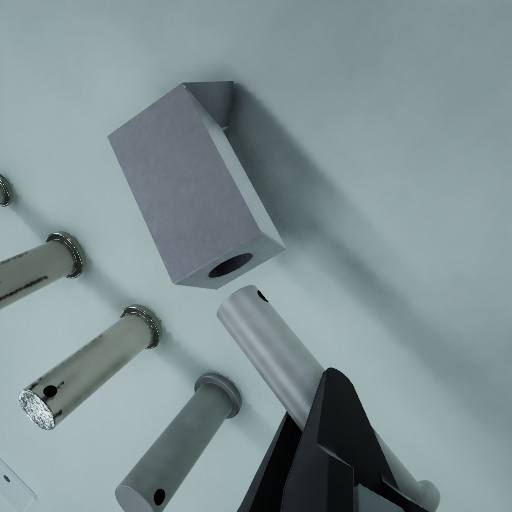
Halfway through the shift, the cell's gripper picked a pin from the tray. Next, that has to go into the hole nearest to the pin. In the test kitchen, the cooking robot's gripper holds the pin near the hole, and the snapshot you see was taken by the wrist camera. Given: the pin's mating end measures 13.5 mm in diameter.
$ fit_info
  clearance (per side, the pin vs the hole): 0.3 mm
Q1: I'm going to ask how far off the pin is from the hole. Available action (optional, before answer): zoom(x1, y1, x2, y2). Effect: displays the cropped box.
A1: zoom(110, 180, 360, 430)
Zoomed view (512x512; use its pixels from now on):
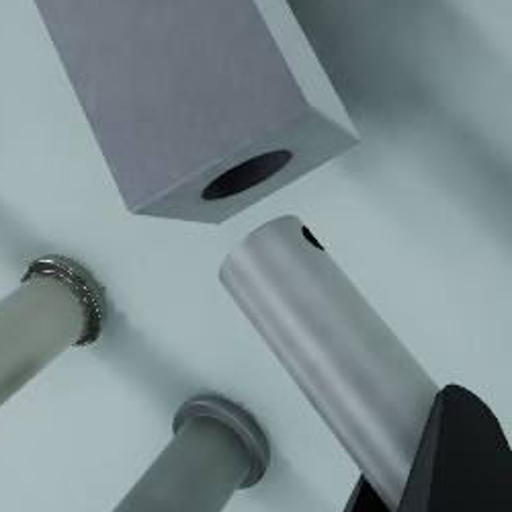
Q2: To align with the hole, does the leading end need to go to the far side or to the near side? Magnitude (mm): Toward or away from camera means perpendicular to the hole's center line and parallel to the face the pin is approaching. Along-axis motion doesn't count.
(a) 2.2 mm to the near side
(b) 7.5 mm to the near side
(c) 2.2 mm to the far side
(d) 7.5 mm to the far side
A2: c
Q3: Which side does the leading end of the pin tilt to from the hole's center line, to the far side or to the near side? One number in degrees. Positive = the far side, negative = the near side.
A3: 10
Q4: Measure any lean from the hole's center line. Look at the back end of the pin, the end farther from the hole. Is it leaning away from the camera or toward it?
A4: Toward it
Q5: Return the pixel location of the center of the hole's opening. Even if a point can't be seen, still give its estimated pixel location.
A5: (247, 175)
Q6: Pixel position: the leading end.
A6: (258, 248)
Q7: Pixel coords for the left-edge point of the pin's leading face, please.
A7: (217, 279)
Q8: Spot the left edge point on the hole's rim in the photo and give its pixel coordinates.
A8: (202, 197)
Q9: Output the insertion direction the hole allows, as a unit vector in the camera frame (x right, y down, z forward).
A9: [-0.44, -0.86, 0.25]
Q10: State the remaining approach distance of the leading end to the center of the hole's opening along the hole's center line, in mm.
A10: 10.3 mm
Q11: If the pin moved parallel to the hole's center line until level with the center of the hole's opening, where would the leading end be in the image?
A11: (226, 181)
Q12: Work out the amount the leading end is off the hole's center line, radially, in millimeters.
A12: 3.7
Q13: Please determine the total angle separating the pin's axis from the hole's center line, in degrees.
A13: 15
